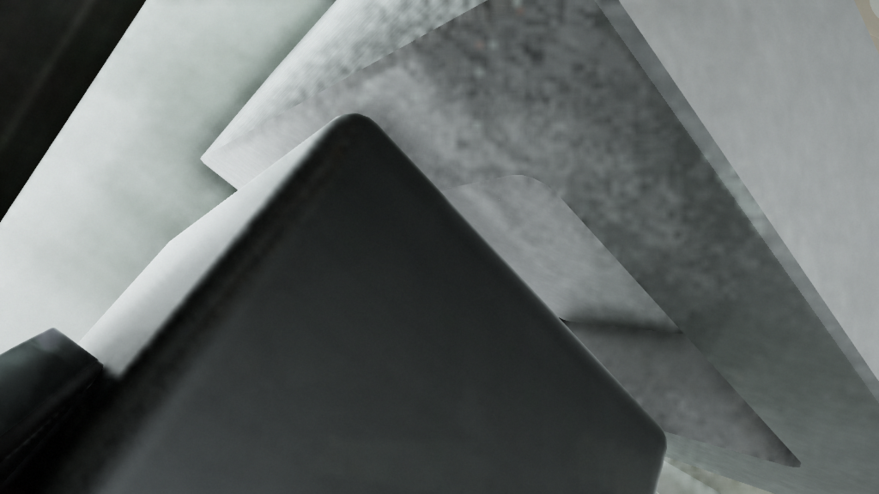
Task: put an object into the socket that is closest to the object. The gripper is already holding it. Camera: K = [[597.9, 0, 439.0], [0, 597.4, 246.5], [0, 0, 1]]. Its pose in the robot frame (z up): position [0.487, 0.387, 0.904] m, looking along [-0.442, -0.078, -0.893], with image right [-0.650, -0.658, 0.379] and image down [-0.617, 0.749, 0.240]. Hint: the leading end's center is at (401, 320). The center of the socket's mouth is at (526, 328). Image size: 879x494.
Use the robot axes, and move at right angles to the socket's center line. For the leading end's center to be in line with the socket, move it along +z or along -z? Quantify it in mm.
9.2 mm +z
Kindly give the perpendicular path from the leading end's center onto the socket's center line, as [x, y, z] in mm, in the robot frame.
[-18.3, -3.3, 9.2]
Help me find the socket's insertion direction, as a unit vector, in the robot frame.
[0.02, -0.95, -0.30]
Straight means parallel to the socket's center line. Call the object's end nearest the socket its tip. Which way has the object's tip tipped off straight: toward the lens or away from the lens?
Away from the lens, by 12°.
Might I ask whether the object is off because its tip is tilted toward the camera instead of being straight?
No
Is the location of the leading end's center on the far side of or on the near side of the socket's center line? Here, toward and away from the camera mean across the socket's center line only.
near side
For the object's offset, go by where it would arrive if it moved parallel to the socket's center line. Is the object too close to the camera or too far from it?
Too close
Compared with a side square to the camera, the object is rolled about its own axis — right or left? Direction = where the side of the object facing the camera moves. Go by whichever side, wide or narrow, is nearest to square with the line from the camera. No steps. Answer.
right
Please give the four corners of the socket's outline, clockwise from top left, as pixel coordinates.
(297, 208), (538, 173), (816, 480), (521, 390)
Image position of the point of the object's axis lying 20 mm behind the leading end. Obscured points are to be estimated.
(347, 419)
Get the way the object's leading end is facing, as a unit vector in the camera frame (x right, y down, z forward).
[0.41, -0.75, 0.53]
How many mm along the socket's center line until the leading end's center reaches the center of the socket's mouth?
11.5 mm
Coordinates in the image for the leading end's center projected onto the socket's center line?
(498, 381)
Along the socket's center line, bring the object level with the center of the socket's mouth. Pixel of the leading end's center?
(432, 269)
